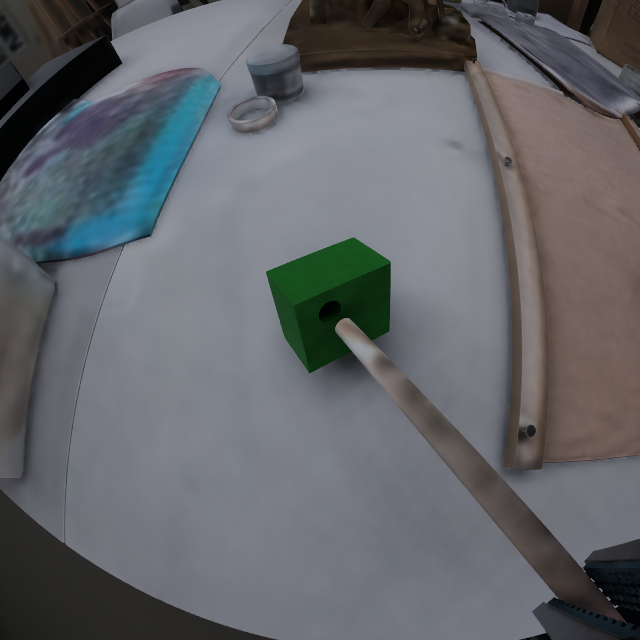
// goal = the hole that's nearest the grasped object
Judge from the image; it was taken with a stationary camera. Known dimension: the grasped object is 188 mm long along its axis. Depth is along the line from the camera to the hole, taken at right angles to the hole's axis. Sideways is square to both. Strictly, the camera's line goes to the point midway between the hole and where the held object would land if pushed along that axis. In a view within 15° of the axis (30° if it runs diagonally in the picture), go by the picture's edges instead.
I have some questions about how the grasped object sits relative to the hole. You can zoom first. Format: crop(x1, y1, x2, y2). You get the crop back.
crop(280, 290, 380, 390)
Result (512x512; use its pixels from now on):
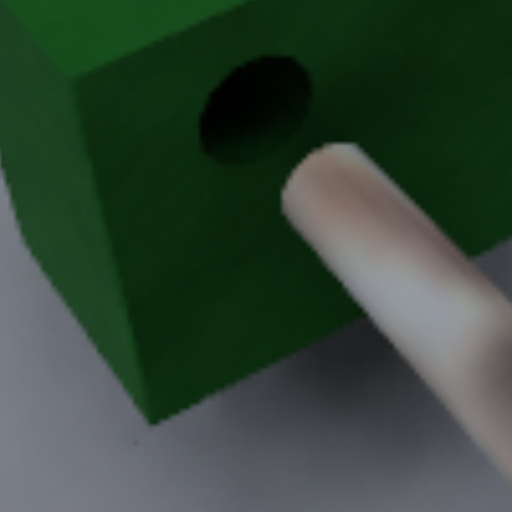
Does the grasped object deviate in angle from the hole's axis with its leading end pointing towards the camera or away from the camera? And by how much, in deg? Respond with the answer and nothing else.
towards, 1°
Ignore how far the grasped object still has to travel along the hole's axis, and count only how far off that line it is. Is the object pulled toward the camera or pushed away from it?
pushed
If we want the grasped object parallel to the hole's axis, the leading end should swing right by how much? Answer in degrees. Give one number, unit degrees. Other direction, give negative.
-1
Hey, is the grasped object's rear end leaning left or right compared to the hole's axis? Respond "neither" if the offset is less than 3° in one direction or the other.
neither
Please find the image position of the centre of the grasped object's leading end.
(324, 184)
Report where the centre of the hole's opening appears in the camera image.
(256, 111)
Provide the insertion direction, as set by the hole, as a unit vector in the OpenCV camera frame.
[-0.48, -0.55, 0.69]
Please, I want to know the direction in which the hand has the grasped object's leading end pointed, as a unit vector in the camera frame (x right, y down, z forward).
[-0.48, -0.56, 0.67]
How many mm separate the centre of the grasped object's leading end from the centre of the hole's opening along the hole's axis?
6 mm
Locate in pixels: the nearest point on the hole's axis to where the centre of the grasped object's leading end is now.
(291, 148)
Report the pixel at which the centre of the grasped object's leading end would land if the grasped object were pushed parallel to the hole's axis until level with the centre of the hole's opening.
(289, 147)
